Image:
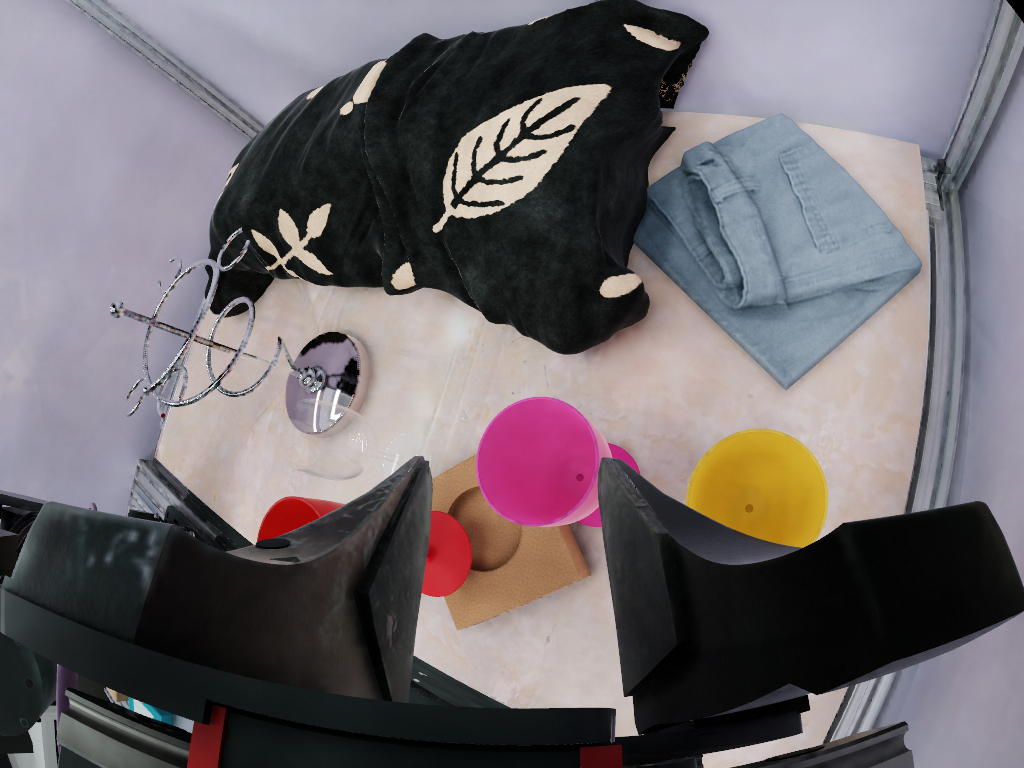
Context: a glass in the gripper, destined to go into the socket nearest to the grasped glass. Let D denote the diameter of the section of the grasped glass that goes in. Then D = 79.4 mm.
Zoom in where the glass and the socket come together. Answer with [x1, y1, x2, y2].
[330, 400, 570, 640]
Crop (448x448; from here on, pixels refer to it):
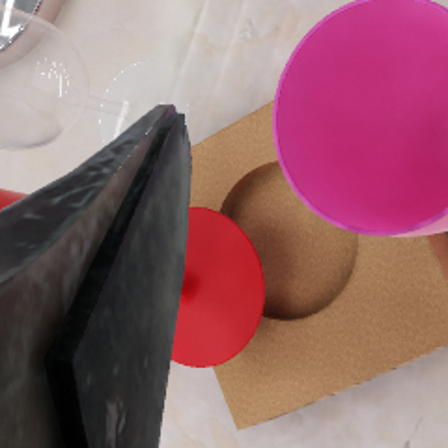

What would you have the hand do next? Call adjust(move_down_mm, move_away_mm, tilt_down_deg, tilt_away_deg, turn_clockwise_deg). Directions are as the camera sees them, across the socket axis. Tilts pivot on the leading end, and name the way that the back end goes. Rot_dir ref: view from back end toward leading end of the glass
adjust(-24.0, -31.6, -1, -2, 0)

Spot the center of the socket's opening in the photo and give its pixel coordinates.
x=283, y=240

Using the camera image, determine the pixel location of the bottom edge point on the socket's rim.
x=284, y=320

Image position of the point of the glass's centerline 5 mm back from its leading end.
x=189, y=287

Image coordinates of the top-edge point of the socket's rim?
x=283, y=160

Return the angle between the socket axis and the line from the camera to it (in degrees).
27°

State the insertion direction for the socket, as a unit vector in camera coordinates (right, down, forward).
[0.41, 0.28, 0.87]

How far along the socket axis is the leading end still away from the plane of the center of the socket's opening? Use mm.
32 mm

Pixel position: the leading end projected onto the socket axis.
x=251, y=238

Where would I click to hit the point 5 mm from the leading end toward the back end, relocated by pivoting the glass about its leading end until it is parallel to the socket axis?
x=189, y=287

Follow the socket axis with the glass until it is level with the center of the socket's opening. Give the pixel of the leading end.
x=229, y=286
